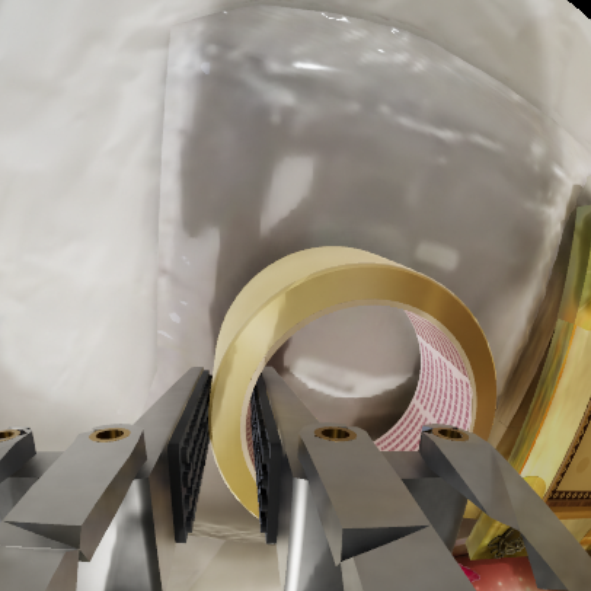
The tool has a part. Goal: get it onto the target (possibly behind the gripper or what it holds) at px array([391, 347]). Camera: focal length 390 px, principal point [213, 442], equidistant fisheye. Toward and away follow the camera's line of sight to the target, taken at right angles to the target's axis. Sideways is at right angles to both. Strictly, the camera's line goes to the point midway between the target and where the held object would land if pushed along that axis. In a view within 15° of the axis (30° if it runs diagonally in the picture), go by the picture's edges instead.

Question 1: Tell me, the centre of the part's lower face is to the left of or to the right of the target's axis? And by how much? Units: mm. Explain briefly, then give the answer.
Leading end at [336, 372], target at [391, 347]
Gap along the axis ≈ 8.7 mm
Pushed straight on, it lands at [330, 363]
Its miss has a component of 56.2 px left
Scale that way ≈ 2.29 px/mm
Offset = 56.2 / 2.29 = 24.5 mm
Answer: Left, 24.5 mm

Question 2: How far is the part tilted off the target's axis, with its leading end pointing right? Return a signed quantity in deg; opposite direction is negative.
0

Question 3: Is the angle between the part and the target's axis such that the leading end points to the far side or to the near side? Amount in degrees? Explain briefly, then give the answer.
Leading end at [336, 372]
30 mm back along its center line: [357, 405]
If it were straight, that would be at [361, 410]
The difference has a component of 5.7 px to the near side
At about 2.39 px/mm, that's 5.7 / 2.39 = 2.4 mm
Its tail end leans asin(2.4 / 30) = 5° that way, so its leading end points to the far side
Answer: Far side, 5°

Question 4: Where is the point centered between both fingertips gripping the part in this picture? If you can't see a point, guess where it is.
[231, 399]

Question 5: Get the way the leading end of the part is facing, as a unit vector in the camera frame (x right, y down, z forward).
[0.04, -0.53, 0.85]

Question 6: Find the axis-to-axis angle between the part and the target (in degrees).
5°
